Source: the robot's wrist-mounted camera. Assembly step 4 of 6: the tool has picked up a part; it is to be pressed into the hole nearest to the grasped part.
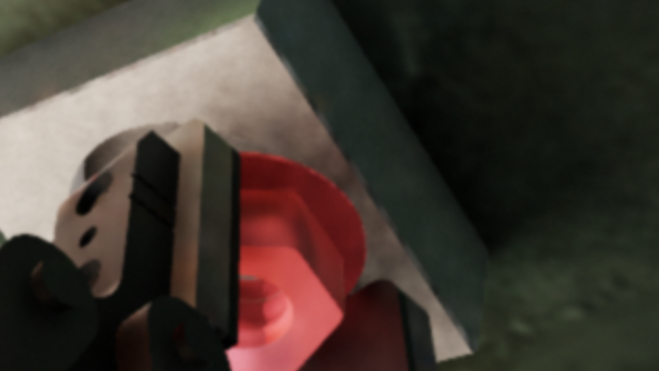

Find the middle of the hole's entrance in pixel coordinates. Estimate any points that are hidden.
(195, 230)
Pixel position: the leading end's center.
(244, 244)
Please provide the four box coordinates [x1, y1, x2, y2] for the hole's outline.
[69, 123, 327, 327]
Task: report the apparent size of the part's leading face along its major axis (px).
242
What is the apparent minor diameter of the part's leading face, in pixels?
180
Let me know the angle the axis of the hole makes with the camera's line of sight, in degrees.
43
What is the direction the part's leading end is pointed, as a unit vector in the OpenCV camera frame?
[0.08, -0.57, 0.81]
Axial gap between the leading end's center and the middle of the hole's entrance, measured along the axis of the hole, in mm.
9 mm
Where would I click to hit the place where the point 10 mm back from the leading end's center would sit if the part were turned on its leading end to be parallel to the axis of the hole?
(229, 294)
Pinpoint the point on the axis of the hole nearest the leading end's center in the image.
(179, 273)
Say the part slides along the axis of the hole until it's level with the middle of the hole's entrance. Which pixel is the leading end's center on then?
(258, 201)
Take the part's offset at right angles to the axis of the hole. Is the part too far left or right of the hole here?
right
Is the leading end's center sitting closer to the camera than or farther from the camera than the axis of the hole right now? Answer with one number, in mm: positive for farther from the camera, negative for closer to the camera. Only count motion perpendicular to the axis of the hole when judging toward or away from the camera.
-9
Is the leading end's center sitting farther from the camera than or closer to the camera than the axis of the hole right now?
Closer
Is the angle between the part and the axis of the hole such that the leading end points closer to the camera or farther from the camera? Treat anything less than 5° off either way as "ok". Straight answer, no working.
ok
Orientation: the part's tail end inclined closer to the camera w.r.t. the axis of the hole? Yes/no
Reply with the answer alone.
Yes
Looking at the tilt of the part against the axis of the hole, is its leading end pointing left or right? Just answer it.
Left
